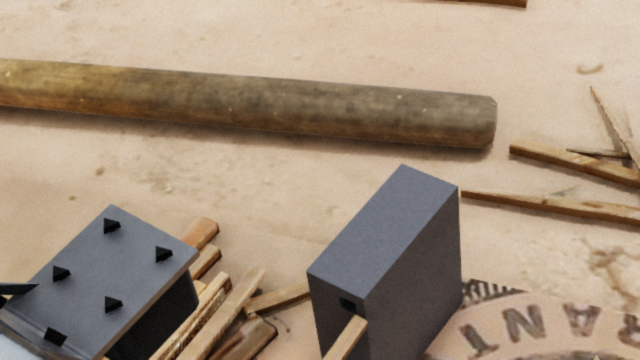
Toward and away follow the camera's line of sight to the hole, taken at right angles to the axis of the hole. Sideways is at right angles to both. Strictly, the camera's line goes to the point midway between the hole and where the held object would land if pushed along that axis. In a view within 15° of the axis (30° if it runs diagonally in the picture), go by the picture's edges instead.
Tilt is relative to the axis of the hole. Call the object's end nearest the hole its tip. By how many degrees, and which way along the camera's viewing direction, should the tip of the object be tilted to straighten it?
11.0° away from the camera
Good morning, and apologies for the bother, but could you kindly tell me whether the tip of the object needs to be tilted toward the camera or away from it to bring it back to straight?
Away
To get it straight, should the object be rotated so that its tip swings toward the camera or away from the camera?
Away from the camera
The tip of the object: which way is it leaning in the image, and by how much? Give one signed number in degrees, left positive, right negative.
4.6°
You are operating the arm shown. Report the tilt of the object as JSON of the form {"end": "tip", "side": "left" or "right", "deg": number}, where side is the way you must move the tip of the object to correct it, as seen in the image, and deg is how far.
{"end": "tip", "side": "right", "deg": 4.6}
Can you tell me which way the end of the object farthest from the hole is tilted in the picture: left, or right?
Right
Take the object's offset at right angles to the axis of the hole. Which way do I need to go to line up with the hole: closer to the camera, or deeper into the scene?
Deeper into the scene.
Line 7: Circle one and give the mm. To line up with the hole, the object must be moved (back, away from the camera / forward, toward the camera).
Back, away from the camera, 2.5 mm
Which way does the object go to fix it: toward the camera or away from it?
Away from the camera, 2.5 mm.
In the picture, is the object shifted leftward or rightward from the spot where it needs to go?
It's shifted rightward.
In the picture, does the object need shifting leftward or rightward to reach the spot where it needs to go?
It needs shifting leftward.
